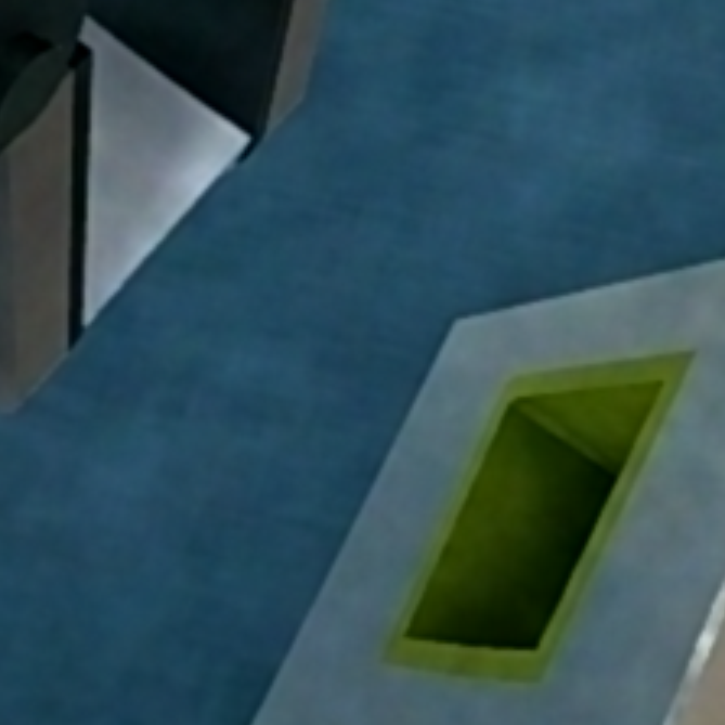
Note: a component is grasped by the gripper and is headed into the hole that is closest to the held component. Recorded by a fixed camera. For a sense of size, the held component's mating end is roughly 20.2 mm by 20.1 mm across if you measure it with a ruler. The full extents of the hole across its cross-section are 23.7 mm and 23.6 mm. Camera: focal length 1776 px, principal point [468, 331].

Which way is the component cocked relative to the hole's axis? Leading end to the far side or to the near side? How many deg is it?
6° to the near side
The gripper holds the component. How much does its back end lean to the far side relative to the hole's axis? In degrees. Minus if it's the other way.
+6
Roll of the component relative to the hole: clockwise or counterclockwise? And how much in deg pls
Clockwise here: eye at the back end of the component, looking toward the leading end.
10° clockwise
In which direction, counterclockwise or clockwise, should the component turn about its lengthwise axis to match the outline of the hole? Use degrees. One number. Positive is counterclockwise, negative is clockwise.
+10
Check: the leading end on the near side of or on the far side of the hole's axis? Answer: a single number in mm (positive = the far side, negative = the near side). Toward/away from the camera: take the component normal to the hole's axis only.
+0.3
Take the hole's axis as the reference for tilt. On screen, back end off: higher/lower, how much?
Higher, 9°
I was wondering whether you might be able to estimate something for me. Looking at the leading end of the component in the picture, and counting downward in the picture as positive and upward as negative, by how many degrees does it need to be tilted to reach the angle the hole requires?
-9°
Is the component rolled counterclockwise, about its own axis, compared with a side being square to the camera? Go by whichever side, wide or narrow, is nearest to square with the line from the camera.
yes
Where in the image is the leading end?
[145, 267]
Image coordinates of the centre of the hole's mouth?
[523, 514]
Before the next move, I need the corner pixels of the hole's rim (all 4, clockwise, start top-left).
[510, 398], [666, 376], [541, 653], [394, 639]
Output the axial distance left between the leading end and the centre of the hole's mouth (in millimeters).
36.5
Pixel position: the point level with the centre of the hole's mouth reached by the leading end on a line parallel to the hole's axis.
[521, 513]
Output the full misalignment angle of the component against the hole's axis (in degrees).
11
